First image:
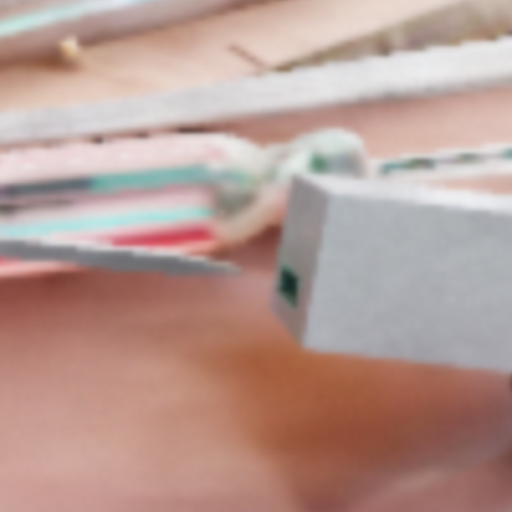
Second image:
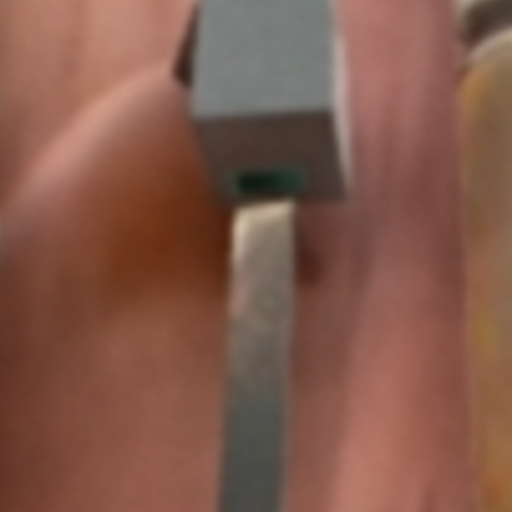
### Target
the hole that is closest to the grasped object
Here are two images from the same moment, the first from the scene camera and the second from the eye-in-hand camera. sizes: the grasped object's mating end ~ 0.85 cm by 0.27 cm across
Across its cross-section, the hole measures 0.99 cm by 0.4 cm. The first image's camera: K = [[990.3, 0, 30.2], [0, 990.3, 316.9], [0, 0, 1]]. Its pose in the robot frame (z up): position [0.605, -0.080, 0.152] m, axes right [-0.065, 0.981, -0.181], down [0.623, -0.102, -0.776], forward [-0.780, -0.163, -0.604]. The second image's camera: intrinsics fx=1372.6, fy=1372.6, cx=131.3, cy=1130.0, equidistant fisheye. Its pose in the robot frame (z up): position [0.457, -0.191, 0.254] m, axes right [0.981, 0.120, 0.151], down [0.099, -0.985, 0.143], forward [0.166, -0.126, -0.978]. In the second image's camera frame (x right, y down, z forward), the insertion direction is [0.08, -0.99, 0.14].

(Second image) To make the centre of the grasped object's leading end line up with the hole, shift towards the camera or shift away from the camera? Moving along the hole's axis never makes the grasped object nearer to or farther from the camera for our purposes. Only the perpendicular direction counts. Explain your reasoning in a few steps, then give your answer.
The second image: leading end at [265, 205], hole at [267, 181]
The first image: leading end at [236, 268], hole at [288, 285]
Let g be the gap along the axis, d the offset away from the second image's camera, and s the offset to the right in the second image
s ≈ -0.2 mm
In the second image it looks 4.0 mm out along the axis: 0.67 g + 0.74 d = 4.0
In the first image it looks 7.3 mm out along the axis: 0.97 g + 0.09 d - 0.23 s = 7.3
Solving: g = 7.6 mm, d = -1.5 mm
Answer: away

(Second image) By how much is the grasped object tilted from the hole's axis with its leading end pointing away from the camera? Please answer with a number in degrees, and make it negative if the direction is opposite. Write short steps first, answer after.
If it were straight, the grasped object would be seen about 43° from end-on
It's seen about 44° from end-on
Its rear end leans 44 - 43 = 1° away from the camera, so its leading end points towards the camera
Answer: -1

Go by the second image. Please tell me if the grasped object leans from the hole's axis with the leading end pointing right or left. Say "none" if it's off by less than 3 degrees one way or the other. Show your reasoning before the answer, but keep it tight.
Leading end at [265, 205]
50 mm back along its center line: [254, 458]
If it were straight, that would be at [254, 455]
The difference has a component of 0.1 px right
At about 7.56 px/mm, that's 0.1 / 7.56 = 0.0 mm
Its rear end leans asin(0.0 / 50) = 0° that way
Answer: none
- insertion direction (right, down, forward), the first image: [0.99, 0.11, 0.00]
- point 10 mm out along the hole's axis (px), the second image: [265, 222]
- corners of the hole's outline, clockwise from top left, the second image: [233, 174], [297, 170], [301, 188], [237, 192]
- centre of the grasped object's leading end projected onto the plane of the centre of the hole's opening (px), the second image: [266, 174]
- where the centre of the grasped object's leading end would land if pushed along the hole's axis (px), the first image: [290, 274]

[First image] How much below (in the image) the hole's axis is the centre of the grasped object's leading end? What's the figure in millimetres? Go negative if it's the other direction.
-1.5

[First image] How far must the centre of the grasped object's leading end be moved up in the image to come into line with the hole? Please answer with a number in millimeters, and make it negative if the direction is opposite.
-1.5
